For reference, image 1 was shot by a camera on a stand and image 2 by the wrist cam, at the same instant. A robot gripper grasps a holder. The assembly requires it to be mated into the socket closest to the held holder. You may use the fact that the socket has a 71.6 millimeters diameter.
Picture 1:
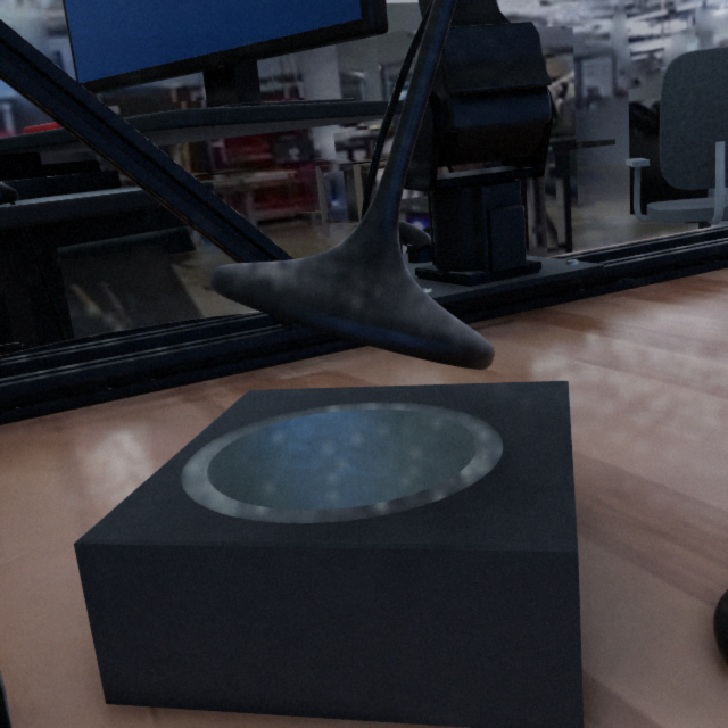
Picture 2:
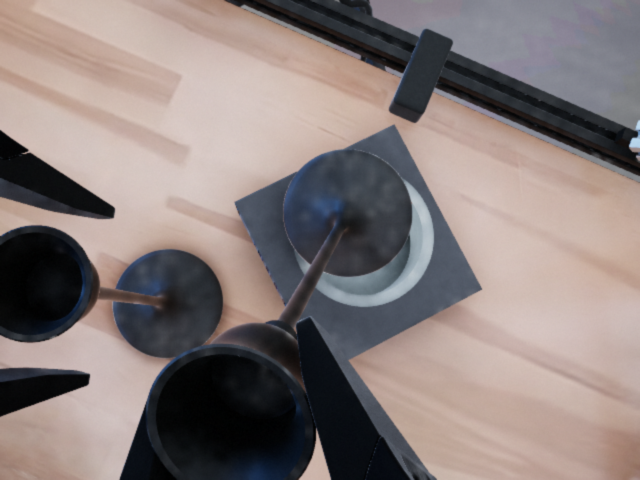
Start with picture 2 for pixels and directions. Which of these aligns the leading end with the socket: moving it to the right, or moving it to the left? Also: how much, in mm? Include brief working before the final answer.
Leading end at (347, 213), socket at (363, 235)
Gap along the axis ≈ 36.9 mm
Pushed straight in, it lands at (340, 223)
Its miss has a component of 22.8 px to the left
Scale that way ≈ 1.67 px/mm
Offset = 22.8 / 1.67 = 13.7 mm
Answer: right, 13.7 mm

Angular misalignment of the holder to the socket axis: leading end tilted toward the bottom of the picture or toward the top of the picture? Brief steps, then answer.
Leading end at (347, 213)
50 mm back along its center line: (336, 232)
If it were straight, that would be at (359, 195)
The difference has a component of 35.7 px toward the bottom of the picture
At about 2.14 px/mm, that's 35.7 / 2.14 = 16.7 mm
Its rear end leans asin(16.7 / 50) = 20° that way, so its leading end points toward the top of the picture
Answer: up

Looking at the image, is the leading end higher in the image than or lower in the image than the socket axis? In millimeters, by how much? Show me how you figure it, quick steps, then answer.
Leading end at (347, 213), socket at (363, 235)
Gap along the axis ≈ 36.9 mm
Pushed straight in, it lands at (340, 223)
Its miss has a component of 11.4 px toward the top of the picture
Scale that way ≈ 1.66 px/mm
Offset = 11.4 / 1.66 = 6.9 mm
Answer: higher, 6.9 mm

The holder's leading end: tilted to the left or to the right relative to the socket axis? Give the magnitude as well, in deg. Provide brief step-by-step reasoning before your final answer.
Leading end at (347, 213)
50 mm back along its center line: (336, 232)
If it were straight, that would be at (359, 195)
The difference has a component of 21.7 px to the left
At about 2.15 px/mm, that's 21.7 / 2.15 = 10.1 mm
Its rear end leans asin(10.1 / 50) = 12° that way, so its leading end points to the right
Answer: right, 12°
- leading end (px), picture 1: (350, 326)
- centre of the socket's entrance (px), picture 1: (342, 452)
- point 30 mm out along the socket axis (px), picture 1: (330, 343)
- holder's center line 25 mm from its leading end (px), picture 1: (380, 225)
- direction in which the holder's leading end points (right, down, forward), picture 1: [-0.28, 0.95, 0.12]
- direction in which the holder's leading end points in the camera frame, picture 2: [0.14, -0.22, 0.97]
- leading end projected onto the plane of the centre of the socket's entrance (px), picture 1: (365, 469)
